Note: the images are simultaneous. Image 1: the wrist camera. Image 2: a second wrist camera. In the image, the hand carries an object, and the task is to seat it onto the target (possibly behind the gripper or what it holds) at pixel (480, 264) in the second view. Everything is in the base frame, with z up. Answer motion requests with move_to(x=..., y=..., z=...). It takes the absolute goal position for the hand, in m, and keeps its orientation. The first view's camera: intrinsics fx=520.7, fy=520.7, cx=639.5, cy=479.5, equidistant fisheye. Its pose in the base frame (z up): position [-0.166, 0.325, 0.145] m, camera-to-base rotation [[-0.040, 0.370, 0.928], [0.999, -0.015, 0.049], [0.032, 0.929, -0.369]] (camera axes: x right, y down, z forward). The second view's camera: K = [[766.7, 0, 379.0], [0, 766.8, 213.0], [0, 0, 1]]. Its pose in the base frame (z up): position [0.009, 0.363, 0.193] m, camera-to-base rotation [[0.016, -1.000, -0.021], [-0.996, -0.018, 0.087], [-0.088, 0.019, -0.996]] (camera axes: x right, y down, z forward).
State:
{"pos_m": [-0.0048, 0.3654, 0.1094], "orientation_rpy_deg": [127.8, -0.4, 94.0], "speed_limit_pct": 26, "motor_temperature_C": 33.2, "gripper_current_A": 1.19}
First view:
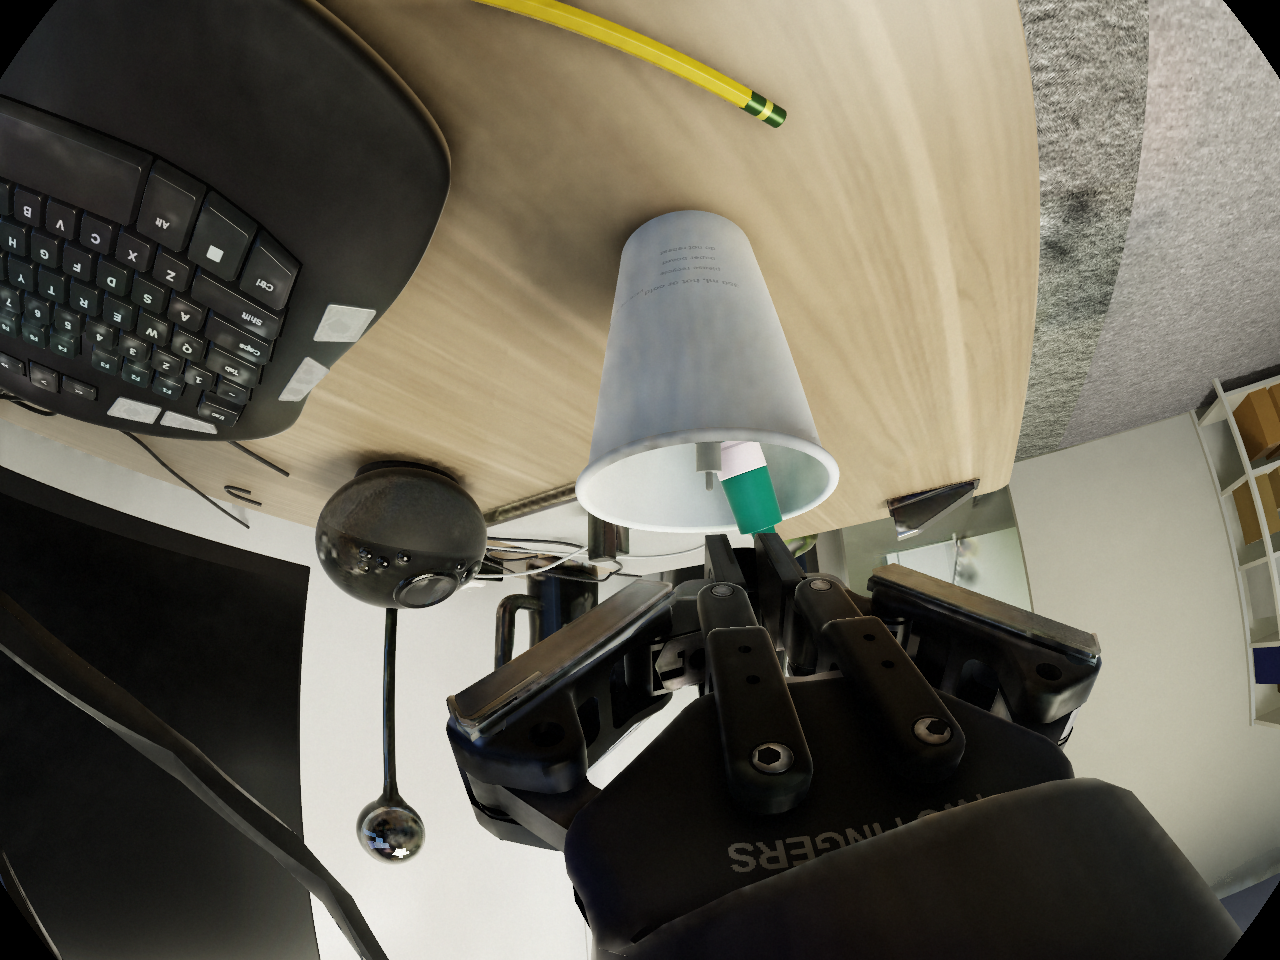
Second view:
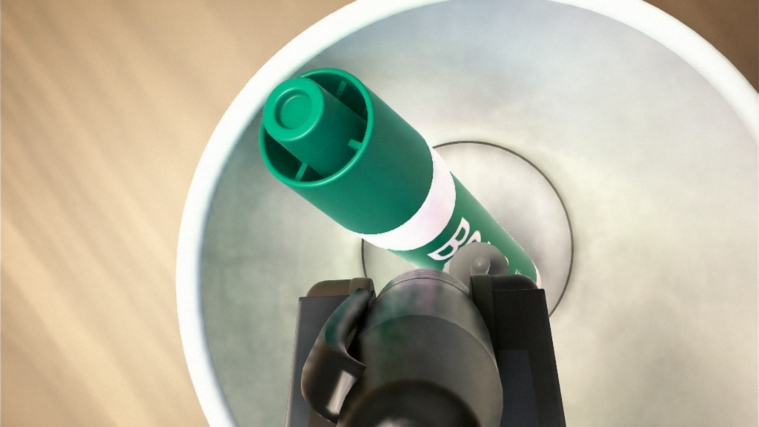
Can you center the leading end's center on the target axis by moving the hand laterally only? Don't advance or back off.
move_to(x=0.0000, y=0.3583, z=0.1094)
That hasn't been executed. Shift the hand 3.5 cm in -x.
move_to(x=-0.0398, y=0.3654, z=0.1094)
